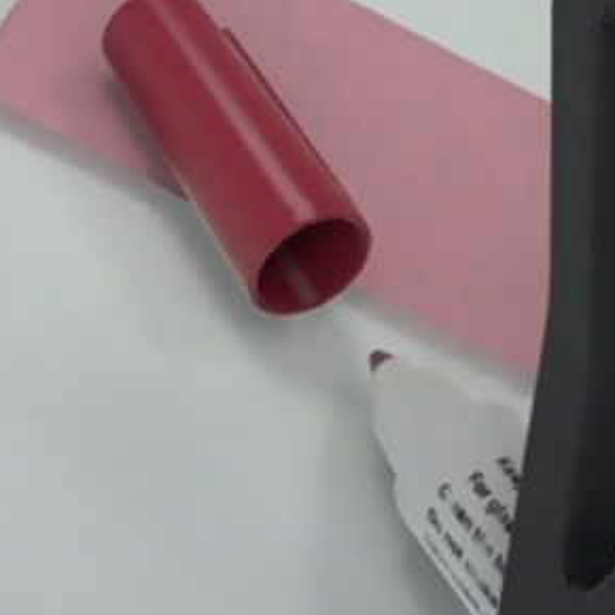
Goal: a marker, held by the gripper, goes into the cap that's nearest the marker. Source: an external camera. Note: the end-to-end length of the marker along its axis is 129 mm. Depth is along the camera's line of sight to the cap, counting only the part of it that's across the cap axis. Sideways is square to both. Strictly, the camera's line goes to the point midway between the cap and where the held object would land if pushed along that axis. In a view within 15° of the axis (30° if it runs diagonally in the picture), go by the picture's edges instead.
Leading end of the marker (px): [373, 352]
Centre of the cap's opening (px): [312, 266]
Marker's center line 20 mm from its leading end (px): [446, 444]
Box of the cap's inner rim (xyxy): [257, 219, 366, 310]
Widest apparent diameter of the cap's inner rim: 122 px
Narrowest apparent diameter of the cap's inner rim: 71 px
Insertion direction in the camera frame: [-0.45, -0.64, 0.62]
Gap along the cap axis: 8 mm
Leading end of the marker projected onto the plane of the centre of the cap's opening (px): [341, 306]
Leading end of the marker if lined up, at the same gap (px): [344, 313]

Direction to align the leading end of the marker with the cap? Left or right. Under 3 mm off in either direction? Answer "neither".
neither

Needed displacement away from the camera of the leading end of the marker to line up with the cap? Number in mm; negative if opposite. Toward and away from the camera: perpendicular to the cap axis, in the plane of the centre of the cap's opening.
-10

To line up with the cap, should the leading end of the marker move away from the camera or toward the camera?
Toward

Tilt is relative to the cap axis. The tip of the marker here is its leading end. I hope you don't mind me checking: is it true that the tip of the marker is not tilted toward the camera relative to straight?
Yes

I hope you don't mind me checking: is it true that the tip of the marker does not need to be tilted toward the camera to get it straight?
No
